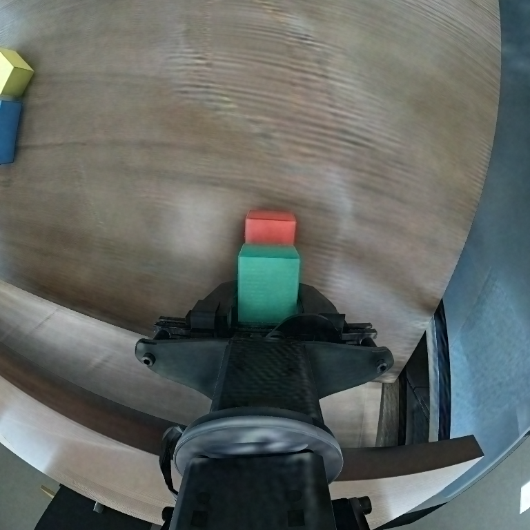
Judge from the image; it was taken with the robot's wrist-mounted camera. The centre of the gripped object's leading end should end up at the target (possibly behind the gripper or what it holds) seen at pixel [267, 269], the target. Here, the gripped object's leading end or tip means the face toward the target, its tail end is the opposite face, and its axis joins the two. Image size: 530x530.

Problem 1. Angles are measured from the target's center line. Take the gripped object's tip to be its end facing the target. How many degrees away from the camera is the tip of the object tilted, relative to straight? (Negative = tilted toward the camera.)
5°
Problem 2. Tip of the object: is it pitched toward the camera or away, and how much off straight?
Away, 5°
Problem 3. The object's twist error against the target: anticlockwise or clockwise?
The twist error is anticlockwise.
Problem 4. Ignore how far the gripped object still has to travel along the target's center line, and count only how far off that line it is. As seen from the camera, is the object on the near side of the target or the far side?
far
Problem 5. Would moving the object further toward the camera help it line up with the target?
Yes
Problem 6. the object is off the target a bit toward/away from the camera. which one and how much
away, 13.2 mm
